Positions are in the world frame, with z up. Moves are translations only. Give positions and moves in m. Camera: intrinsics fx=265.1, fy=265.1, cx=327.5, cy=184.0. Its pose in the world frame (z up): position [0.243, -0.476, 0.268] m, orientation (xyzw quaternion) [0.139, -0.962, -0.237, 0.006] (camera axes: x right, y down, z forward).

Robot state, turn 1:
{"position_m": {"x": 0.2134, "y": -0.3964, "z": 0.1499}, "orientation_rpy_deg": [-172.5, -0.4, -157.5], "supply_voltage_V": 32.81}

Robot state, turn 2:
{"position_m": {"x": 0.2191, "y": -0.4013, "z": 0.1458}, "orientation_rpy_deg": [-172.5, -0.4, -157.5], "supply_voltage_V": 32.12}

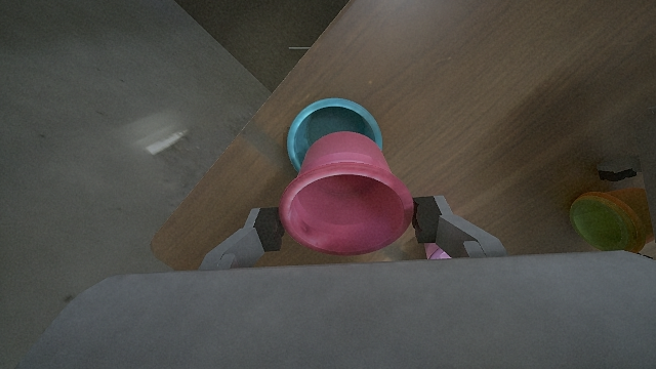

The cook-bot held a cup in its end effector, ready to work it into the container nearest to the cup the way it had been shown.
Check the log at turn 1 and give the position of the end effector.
{"x": 0.2134, "y": -0.3964, "z": 0.1499}
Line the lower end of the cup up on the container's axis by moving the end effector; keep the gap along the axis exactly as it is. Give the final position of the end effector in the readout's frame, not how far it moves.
{"x": 0.2260, "y": -0.3981, "z": 0.1458}
